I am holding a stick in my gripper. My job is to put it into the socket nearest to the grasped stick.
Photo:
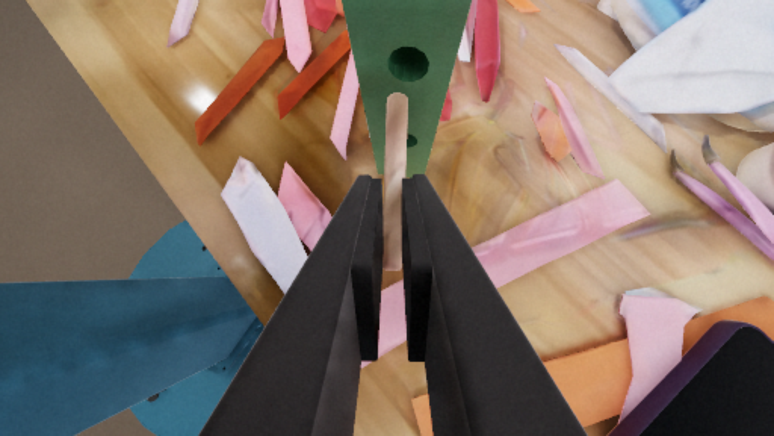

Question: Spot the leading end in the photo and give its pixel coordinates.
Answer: [397, 97]

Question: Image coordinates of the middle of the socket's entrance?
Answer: [408, 65]

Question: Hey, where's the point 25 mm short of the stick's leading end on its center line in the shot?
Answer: [394, 175]

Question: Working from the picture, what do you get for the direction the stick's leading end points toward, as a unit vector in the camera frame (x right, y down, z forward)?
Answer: [0.04, -1.00, -0.01]

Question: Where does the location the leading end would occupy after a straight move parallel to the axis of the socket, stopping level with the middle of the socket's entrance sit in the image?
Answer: [401, 74]

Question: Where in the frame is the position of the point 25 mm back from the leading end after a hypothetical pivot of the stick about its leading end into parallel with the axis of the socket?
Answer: [386, 169]

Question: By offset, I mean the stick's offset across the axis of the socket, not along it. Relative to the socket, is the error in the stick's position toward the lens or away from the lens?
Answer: Away from the lens

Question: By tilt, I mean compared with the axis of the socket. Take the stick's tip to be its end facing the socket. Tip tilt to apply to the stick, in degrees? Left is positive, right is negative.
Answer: -6.2°

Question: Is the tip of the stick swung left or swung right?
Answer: It's swung left.

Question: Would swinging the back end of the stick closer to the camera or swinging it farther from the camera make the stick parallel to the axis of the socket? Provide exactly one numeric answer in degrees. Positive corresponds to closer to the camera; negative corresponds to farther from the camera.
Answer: 12.6

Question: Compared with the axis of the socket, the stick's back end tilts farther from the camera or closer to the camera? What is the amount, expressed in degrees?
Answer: 12.6° farther
